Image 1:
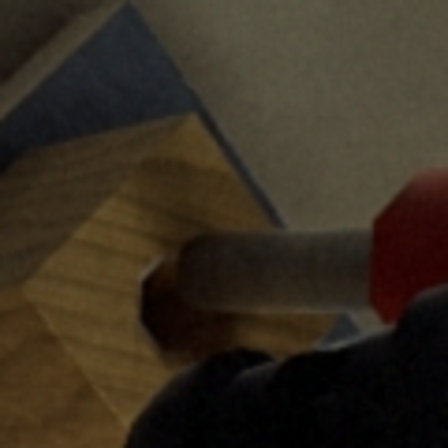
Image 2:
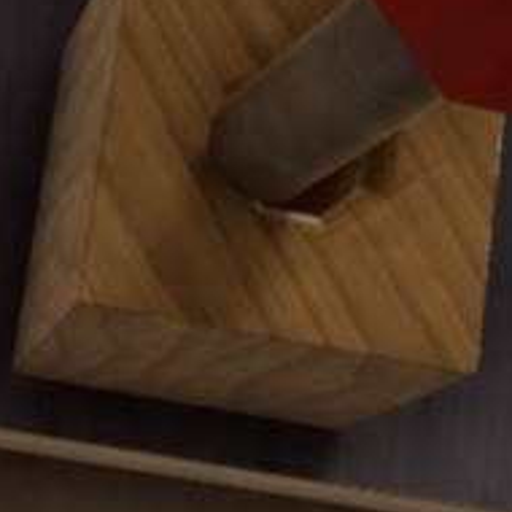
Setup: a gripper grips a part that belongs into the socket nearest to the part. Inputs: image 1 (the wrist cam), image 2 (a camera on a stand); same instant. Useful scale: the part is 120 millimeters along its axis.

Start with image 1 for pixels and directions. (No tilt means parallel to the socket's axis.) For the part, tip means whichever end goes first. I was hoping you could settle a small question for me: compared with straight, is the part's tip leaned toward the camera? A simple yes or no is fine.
No

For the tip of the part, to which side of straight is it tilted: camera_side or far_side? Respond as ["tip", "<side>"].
["tip", "far_side"]

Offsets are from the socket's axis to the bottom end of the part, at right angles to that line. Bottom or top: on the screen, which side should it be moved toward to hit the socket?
bottom

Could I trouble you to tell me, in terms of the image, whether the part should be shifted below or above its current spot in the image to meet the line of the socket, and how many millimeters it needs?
Below, 3 mm

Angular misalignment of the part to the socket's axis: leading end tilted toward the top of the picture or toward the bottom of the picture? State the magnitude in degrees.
4° up

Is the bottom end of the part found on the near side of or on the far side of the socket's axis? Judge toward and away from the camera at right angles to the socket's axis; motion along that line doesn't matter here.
Far side

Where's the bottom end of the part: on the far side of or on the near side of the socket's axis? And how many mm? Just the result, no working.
2 mm to the far side
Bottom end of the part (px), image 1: (206, 271)
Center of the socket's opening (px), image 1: (188, 303)
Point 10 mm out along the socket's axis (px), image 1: (245, 296)
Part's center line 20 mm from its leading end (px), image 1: (315, 270)
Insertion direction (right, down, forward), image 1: [-0.64, 0.13, 0.75]
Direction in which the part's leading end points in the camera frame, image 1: [-0.60, 0.06, 0.80]
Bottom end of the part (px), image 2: (261, 147)
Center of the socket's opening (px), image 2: (307, 141)
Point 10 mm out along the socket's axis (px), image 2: (346, 104)
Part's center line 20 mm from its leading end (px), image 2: (369, 68)
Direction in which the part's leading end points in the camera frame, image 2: [-0.33, 0.21, 0.92]
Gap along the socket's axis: 1 mm
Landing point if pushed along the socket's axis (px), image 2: (258, 150)
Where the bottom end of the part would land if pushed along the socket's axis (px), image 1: (201, 272)

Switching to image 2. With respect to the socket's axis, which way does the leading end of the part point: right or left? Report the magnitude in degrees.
6° left
